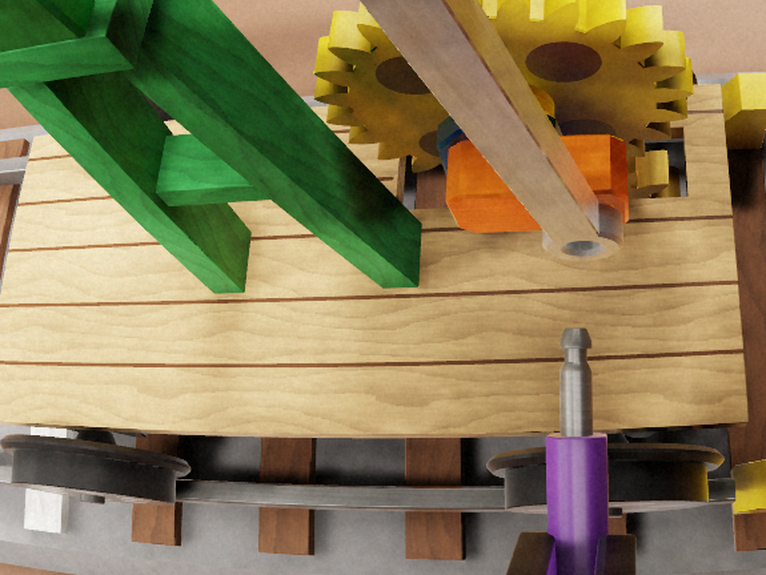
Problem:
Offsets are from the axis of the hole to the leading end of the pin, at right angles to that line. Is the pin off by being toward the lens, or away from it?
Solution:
Away from the lens, 4 mm.
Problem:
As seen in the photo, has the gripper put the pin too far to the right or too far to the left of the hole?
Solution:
It has put it too far to the left.
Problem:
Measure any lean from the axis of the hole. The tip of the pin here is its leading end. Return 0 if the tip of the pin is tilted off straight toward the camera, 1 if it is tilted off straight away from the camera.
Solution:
0
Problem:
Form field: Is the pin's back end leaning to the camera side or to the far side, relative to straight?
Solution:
The back end leans 13° to the far side.
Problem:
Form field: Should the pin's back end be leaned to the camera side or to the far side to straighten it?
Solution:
The back end should be leaned 13° to the camera side.
